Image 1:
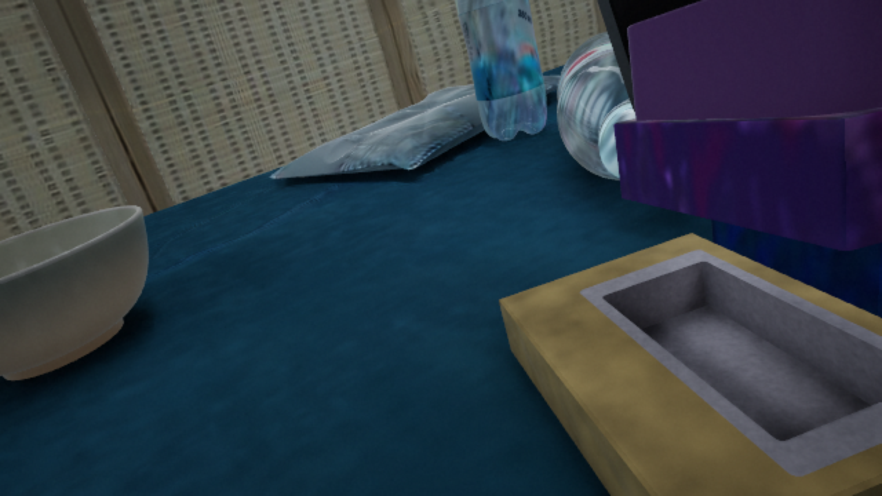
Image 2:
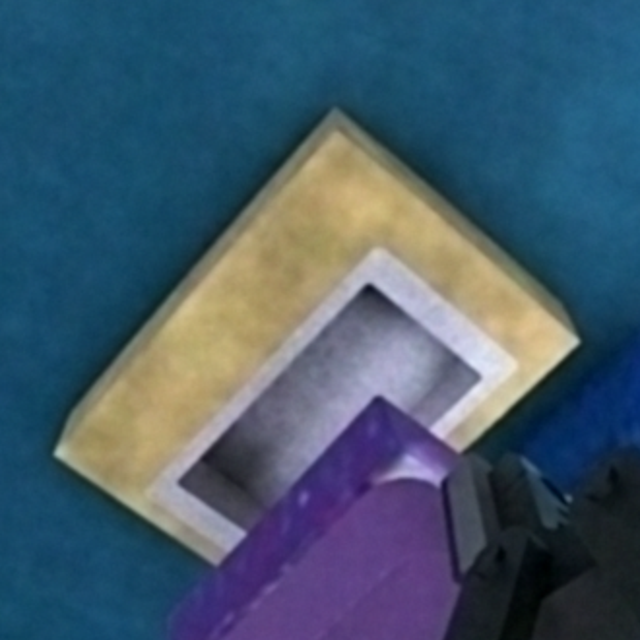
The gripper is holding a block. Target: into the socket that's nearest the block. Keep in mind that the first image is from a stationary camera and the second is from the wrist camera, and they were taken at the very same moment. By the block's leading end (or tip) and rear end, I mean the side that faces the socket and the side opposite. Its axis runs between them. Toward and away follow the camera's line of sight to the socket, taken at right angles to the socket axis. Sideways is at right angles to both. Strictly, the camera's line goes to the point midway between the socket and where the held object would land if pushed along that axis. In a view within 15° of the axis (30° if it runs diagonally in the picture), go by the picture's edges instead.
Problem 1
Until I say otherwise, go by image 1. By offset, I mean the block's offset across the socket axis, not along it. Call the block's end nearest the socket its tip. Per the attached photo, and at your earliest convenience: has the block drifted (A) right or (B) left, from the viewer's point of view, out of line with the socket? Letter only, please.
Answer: A
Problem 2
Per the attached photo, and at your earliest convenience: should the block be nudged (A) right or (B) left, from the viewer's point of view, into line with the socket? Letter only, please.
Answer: B
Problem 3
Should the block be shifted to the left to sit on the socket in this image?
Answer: Yes
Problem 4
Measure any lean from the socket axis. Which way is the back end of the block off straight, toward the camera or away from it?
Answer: Away from the camera, by 8°.
